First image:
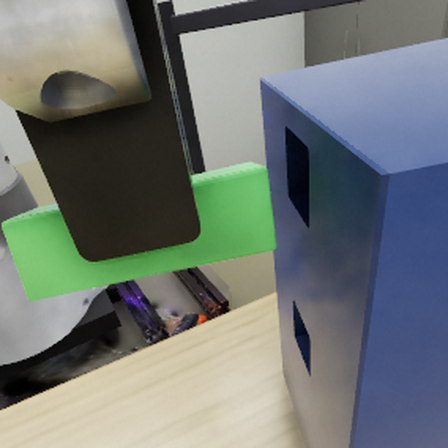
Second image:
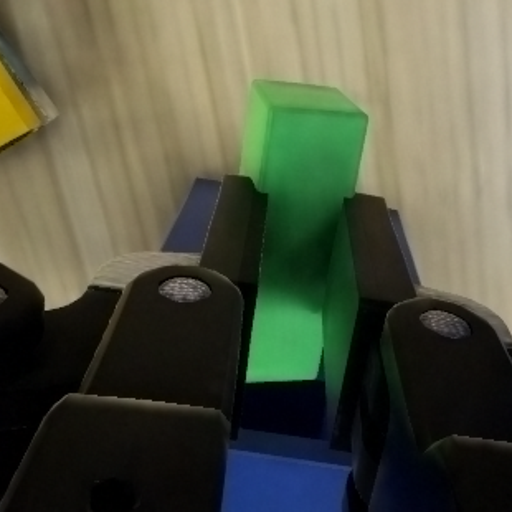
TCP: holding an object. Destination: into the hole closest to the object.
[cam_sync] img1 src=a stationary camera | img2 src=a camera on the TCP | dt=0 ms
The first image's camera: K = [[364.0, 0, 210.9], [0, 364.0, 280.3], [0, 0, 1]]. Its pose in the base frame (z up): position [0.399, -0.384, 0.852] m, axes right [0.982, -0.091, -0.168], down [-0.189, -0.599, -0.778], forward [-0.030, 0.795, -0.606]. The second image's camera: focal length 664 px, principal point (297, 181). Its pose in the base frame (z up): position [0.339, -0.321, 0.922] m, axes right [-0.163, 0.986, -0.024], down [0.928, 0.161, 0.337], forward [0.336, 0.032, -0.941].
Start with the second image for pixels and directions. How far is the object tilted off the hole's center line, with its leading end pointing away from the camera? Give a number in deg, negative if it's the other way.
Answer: 0

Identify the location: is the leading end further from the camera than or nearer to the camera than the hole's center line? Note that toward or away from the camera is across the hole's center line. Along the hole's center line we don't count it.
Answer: further

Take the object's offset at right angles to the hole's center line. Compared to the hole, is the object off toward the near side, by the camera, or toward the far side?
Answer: Toward the far side, 1.4 mm.

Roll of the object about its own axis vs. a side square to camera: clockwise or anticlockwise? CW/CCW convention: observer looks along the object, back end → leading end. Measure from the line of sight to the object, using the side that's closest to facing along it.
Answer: anticlockwise

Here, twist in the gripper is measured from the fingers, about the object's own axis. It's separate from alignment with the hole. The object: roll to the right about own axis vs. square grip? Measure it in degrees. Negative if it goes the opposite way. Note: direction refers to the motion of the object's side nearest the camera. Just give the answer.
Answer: 14

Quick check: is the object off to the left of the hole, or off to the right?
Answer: It's off to the left.

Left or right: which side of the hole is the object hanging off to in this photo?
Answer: left

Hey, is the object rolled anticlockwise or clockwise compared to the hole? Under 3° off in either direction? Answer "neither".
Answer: anticlockwise

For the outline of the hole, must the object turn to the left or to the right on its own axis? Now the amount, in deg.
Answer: left, 16°

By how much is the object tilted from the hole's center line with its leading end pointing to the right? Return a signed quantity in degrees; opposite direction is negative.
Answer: 0

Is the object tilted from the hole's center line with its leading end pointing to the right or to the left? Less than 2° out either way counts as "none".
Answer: none
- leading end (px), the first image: (265, 203)
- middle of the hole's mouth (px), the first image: (296, 176)
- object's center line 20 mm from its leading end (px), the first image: (167, 222)
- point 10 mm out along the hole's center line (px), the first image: (249, 185)
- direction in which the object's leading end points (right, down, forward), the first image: [0.98, -0.19, -0.03]
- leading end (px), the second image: (264, 356)
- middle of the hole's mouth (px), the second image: (288, 403)
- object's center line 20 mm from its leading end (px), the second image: (281, 259)
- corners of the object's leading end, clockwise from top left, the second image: (215, 332), (295, 332), (317, 383), (228, 385)
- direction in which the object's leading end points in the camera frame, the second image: [-0.16, 0.93, 0.33]
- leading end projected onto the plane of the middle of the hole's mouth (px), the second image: (258, 392)
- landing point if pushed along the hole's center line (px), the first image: (305, 195)
